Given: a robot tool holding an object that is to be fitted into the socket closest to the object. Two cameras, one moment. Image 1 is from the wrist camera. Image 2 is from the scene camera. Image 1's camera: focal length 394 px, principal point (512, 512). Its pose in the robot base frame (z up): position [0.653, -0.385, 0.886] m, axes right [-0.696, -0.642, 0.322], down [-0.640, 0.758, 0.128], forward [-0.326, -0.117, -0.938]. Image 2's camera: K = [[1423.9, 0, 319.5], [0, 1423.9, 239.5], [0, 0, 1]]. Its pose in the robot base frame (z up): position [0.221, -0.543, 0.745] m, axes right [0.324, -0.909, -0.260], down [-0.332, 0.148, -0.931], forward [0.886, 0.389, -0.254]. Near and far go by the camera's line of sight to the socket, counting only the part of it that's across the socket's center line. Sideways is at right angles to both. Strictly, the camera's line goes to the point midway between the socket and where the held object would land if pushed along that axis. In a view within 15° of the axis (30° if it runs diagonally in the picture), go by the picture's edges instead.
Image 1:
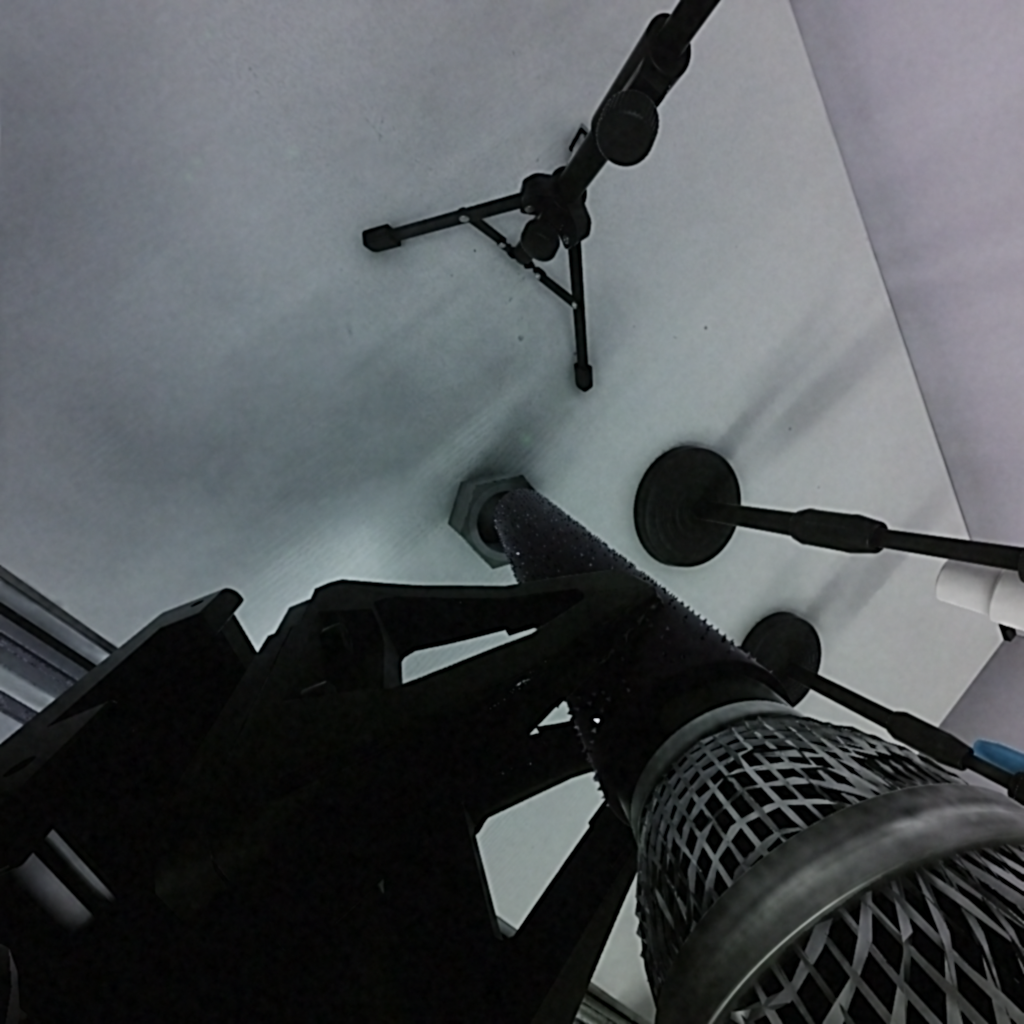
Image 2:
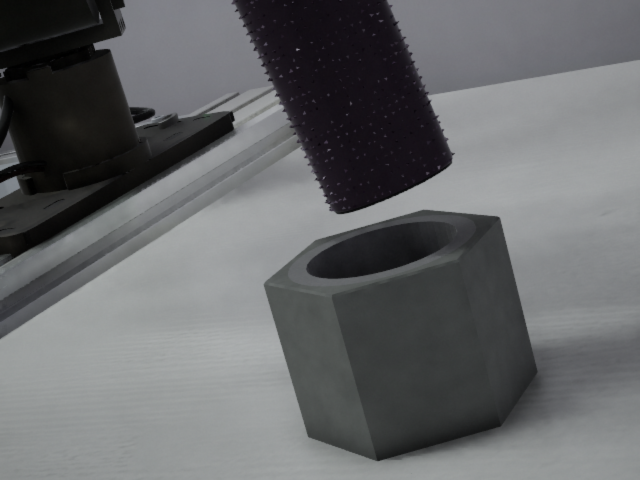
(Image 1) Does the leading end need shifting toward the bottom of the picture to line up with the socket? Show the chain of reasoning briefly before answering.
Leading end at (521, 515), socket at (507, 522)
Gap along the axis ≈ 15.8 mm
Pushed straight in, it lands at (513, 512)
Its miss has a component of 11.5 px toward the top of the picture
Scale that way ≈ 1.51 px/mm
Offset = 11.5 / 1.51 = 7.6 mm
Answer: yes

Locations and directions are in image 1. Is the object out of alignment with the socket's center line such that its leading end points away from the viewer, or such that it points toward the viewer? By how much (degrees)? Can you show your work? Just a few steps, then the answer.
Leading end at (521, 515)
50 mm back along its center line: (540, 540)
If it were straight, that would be at (555, 528)
The difference has a component of 8.8 px toward the viewer
At about 1.78 px/mm, that's 8.8 / 1.78 = 4.9 mm
Its back end leans asin(4.9 / 50) = 6° that way, so its leading end points away from the viewer
Answer: away, 6°

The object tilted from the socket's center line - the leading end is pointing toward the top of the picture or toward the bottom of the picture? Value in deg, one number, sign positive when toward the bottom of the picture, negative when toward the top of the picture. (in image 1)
-10
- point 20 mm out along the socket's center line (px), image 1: (517, 527)
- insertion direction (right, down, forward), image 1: [-0.32, -0.13, 0.94]
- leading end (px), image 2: (394, 187)
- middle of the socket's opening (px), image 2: (381, 249)
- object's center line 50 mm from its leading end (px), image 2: (316, 13)
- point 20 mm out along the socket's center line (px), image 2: (362, 179)
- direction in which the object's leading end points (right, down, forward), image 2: [0.41, 0.90, 0.14]
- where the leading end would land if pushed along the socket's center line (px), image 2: (408, 243)

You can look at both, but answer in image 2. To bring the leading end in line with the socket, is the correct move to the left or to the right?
left

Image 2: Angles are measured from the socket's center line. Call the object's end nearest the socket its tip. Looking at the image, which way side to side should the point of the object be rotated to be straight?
Left
